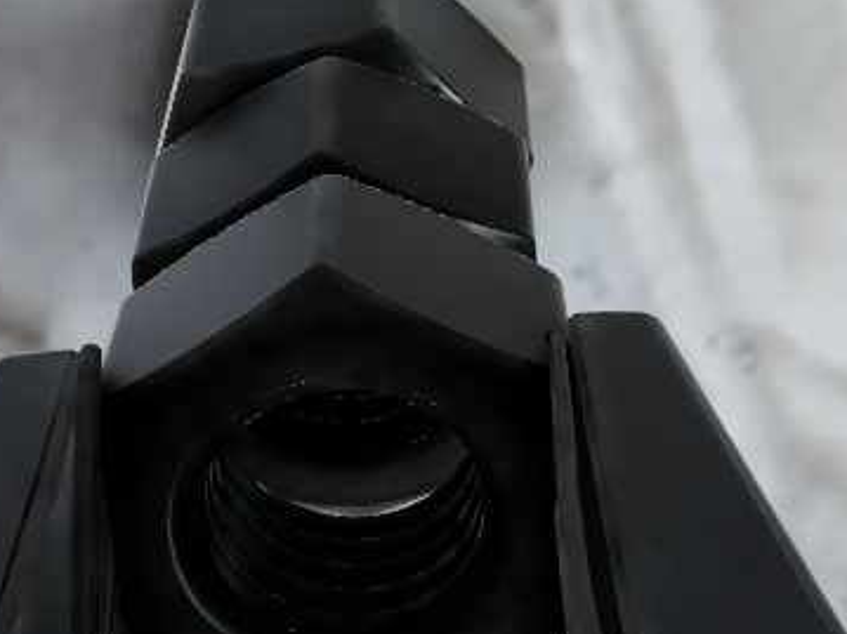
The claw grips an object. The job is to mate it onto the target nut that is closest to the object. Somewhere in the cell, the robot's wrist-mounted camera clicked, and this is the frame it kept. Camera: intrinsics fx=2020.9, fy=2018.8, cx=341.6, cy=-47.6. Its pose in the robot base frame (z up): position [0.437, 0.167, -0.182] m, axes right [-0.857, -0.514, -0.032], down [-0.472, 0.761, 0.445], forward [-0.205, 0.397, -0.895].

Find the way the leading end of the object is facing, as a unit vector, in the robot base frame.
[-0.09, 0.15, -0.99]
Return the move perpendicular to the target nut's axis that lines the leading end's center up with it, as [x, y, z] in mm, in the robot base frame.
[-0.8, 2.7, 0.0]
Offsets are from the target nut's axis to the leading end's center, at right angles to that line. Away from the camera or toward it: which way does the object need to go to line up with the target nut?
away
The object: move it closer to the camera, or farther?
Farther
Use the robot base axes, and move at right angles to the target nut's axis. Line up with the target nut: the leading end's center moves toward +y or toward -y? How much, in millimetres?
2.7 mm +y
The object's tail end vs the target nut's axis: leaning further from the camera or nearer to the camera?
nearer
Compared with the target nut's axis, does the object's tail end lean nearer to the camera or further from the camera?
nearer
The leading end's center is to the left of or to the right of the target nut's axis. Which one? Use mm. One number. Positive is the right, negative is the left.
0.6
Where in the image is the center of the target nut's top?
(340, 357)
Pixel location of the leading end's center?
(349, 392)
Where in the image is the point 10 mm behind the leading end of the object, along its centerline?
(343, 506)
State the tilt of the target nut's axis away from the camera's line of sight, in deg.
38
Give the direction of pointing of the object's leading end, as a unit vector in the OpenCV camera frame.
[0.03, -0.29, 0.96]
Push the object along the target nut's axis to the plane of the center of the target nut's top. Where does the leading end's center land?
(353, 314)
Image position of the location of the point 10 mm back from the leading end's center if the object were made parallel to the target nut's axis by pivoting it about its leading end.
(343, 538)
